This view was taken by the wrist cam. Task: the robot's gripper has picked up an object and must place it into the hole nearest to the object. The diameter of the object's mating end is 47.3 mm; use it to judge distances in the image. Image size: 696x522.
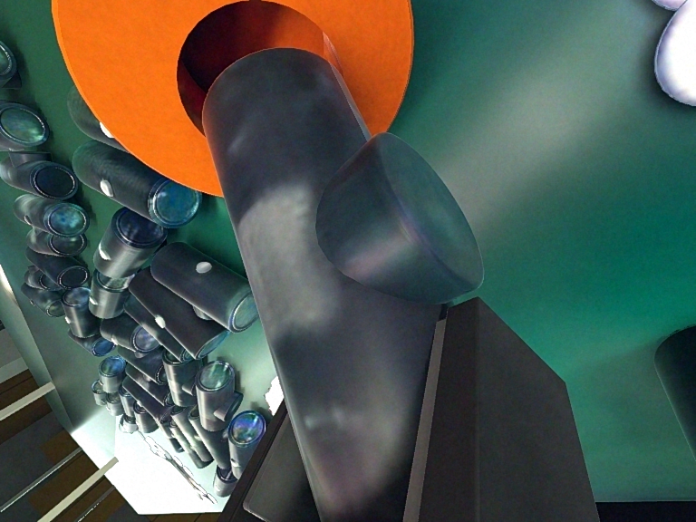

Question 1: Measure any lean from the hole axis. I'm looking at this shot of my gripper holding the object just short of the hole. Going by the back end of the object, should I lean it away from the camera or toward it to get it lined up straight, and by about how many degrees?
Toward the camera, 9.2°

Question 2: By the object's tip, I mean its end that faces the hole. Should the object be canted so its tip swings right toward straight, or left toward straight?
Right

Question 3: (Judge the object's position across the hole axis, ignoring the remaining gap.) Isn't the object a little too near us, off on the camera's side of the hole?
No

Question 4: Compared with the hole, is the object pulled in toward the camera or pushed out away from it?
Pushed out

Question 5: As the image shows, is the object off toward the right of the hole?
Yes
